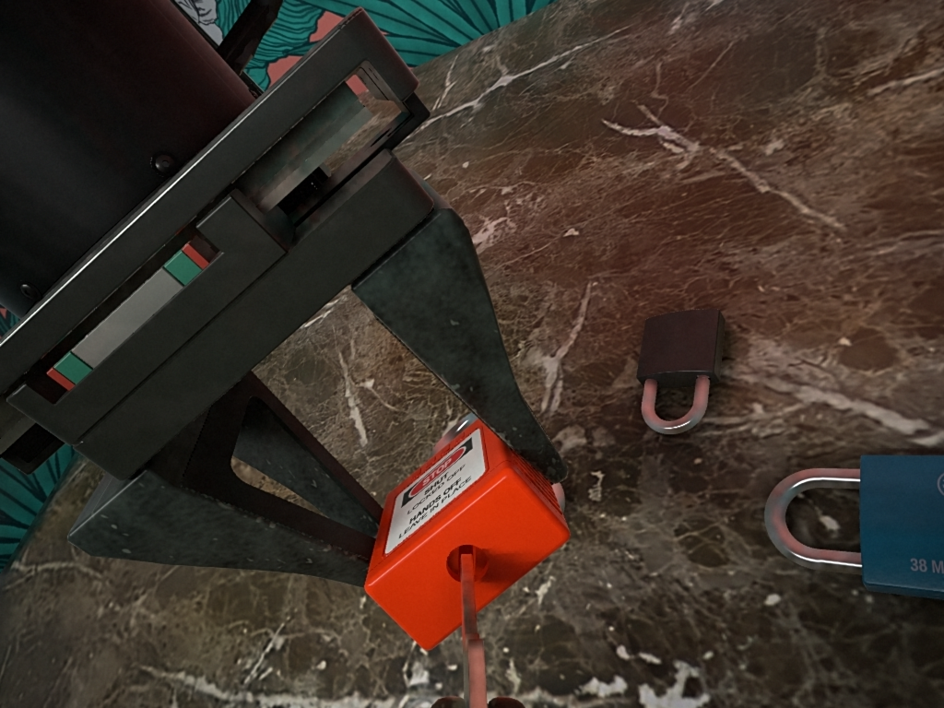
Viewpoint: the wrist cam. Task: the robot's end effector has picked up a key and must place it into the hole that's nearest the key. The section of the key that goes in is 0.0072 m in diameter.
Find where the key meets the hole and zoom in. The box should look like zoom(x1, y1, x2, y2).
zoom(390, 520, 550, 680)
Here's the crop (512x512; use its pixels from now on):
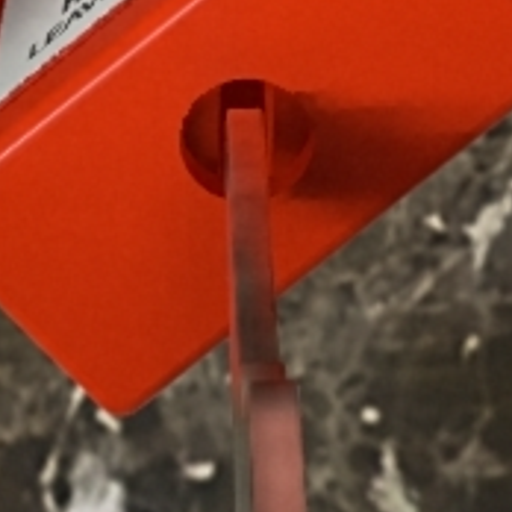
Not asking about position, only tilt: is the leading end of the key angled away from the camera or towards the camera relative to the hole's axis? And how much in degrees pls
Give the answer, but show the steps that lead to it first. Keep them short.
If it were straight, the key would be seen about 29° from end-on
It's seen about 31° from end-on
Its rear end leans 31 - 29 = 2° away from the camera, so its leading end points towards the camera
Answer: 2° towards
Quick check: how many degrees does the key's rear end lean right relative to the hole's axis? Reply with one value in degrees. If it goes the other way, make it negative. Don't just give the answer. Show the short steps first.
Leading end at (243, 136)
30 mm back along its center line: (260, 476)
If it were straight, that would be at (258, 456)
The difference has a component of 1.4 px right
At about 20.98 px/mm, that's 1.4 / 20.98 = 0.1 mm
Its rear end leans asin(0.1 / 30) = 0° that way
Answer: 0
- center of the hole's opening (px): (246, 140)
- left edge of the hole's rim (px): (178, 144)
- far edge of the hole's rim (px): (249, 202)
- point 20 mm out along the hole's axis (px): (256, 334)
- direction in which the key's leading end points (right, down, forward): [-0.04, -0.22, 0.97]
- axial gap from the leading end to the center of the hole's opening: 0.1 mm
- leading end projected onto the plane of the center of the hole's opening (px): (243, 135)
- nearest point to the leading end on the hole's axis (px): (246, 141)
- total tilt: 2°
